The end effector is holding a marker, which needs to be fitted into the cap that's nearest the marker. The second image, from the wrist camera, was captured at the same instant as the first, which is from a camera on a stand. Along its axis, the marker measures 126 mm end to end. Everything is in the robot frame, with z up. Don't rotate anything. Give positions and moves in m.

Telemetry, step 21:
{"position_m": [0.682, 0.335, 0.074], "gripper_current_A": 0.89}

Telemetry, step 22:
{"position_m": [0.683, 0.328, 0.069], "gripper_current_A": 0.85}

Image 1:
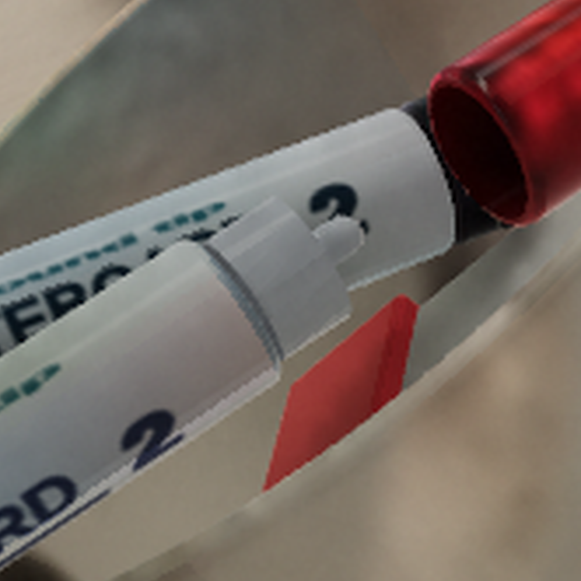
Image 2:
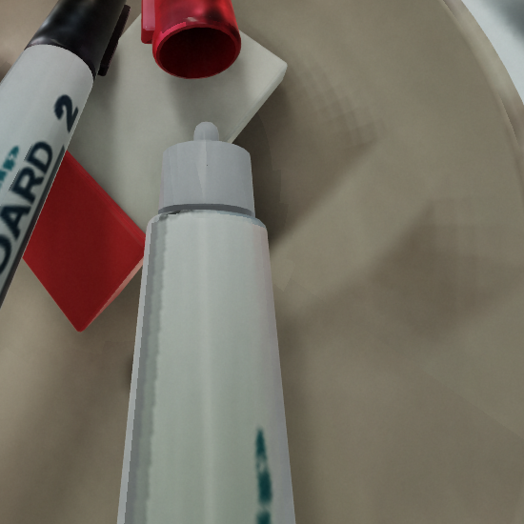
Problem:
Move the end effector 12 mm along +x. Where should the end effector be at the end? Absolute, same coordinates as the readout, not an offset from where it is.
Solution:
[0.695, 0.328, 0.069]
